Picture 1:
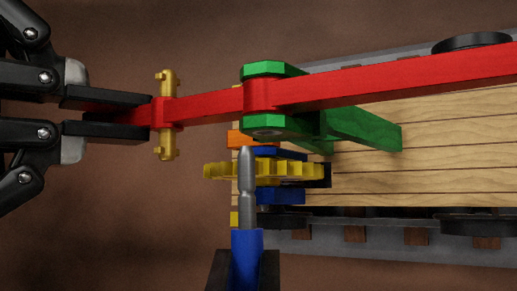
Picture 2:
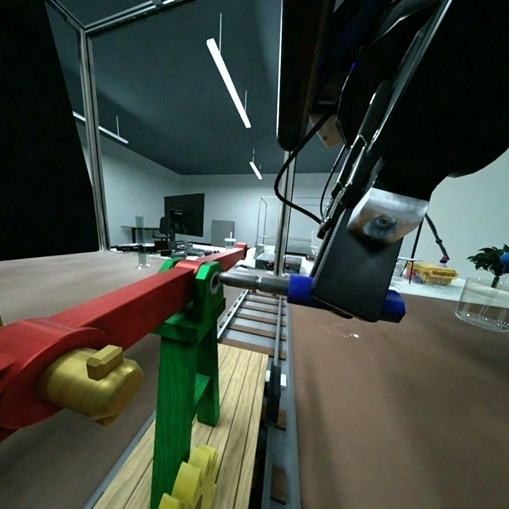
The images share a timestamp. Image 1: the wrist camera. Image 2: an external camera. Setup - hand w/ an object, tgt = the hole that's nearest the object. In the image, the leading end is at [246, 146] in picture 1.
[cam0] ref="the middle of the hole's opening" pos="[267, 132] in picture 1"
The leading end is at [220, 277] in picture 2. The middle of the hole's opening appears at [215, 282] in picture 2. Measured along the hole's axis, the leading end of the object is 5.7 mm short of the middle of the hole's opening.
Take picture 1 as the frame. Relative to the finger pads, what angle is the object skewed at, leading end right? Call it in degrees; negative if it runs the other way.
0.0
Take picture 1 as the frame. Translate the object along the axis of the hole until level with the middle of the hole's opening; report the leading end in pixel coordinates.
[246, 131]
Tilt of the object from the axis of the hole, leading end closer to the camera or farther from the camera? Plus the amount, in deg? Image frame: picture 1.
Closer, 1.0 degrees
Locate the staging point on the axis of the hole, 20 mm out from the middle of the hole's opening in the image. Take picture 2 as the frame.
[252, 288]
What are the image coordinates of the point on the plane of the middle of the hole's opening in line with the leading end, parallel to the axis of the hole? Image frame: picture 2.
[209, 275]
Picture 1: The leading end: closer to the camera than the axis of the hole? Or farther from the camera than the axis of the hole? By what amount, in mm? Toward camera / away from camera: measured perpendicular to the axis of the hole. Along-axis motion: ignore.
Closer, 2.0 mm
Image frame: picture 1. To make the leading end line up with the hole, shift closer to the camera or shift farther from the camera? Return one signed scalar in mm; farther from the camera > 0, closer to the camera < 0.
2.0
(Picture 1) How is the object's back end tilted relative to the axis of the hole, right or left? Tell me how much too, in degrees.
Right, 1.0 degrees
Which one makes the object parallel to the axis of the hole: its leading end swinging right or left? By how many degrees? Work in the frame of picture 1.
Right, 1.0 degrees
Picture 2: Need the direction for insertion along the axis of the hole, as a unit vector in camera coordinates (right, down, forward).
[-0.98, -0.11, 0.18]
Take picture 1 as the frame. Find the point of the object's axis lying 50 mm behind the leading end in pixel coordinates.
[248, 279]
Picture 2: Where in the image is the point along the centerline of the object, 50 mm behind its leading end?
[333, 296]
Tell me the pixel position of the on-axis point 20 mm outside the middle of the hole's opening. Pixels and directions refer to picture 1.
[267, 183]
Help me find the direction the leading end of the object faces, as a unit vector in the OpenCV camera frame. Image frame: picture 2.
[-0.98, -0.13, 0.17]
